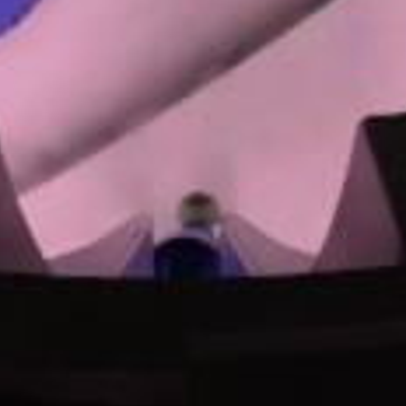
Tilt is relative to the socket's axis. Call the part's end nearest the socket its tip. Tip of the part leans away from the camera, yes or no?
Yes

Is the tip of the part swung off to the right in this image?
Yes.

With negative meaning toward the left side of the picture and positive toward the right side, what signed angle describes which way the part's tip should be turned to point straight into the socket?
-4°

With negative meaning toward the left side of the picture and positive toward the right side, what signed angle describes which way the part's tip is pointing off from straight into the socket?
+4°

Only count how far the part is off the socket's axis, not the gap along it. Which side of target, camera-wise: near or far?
Far.

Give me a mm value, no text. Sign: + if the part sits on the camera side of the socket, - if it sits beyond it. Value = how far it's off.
-2.4
